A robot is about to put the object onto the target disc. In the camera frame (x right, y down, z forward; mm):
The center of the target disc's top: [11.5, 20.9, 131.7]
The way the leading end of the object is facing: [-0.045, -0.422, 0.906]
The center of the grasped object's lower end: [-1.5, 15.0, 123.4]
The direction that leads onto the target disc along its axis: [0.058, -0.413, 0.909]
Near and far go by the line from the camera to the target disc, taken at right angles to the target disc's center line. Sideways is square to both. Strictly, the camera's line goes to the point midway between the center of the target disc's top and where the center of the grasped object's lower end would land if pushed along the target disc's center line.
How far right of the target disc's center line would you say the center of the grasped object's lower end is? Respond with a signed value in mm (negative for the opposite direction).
-12.8

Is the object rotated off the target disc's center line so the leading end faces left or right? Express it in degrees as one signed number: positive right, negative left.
-6

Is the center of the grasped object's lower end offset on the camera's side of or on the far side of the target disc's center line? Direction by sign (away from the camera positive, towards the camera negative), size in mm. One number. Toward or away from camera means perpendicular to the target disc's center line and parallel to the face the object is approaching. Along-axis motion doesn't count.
-8.5

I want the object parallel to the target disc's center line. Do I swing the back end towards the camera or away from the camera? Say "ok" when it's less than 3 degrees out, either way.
ok
